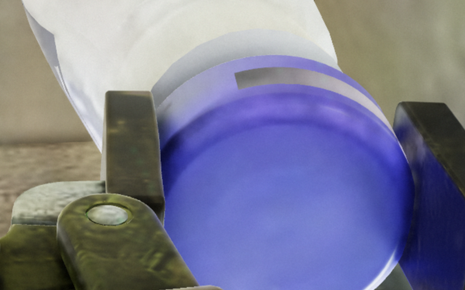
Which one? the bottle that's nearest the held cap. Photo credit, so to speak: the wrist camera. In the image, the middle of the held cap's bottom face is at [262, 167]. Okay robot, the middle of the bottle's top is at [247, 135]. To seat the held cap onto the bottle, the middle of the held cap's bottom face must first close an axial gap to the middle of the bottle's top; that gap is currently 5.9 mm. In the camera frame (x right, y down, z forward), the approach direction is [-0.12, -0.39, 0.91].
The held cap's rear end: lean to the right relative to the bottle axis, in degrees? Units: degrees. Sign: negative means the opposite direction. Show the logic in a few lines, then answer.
Leading end at [262, 167]
10 mm back along its center line: [271, 199]
If it were straight, that would be at [282, 195]
The difference has a component of 10.3 px to the left
At about 6.54 px/mm, that's 10.3 / 6.54 = 1.6 mm
Its rear end leans asin(1.6 / 10) = 9° that way, so its leading end points to the right
Answer: -9
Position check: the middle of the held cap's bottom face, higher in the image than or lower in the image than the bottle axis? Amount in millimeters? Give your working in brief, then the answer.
Leading end at [262, 167], bottle at [247, 135]
Gap along the axis ≈ 5.9 mm
Pushed straight on, it lands at [251, 152]
Its miss has a component of 17.1 px toward the bottom of the picture
Scale that way ≈ 5.69 px/mm
Offset = 17.1 / 5.69 = 3.0 mm
Answer: Lower, 3.0 mm
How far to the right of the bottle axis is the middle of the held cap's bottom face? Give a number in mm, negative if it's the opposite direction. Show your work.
Leading end at [262, 167], bottle at [247, 135]
Gap along the axis ≈ 5.9 mm
Pushed straight on, it lands at [251, 152]
Its miss has a component of 5.4 px to the right
Scale that way ≈ 6.04 px/mm
Offset = 5.4 / 6.04 = 0.9 mm
Answer: 0.9
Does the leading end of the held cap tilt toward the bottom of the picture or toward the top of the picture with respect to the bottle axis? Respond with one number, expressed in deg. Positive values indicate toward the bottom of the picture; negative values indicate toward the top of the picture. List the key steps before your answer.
Leading end at [262, 167]
10 mm back along its center line: [271, 199]
If it were straight, that would be at [282, 195]
The difference has a component of 4.2 px toward the bottom of the picture
At about 6.05 px/mm, that's 4.2 / 6.05 = 0.7 mm
Its rear end leans asin(0.7 / 10) = 4° that way, so its leading end points toward the top of the picture
Answer: -4
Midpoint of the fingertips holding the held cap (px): [265, 149]
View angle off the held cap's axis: 30°
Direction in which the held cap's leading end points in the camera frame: [0.04, -0.45, 0.89]
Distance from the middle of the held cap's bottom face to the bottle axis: 3.1 mm
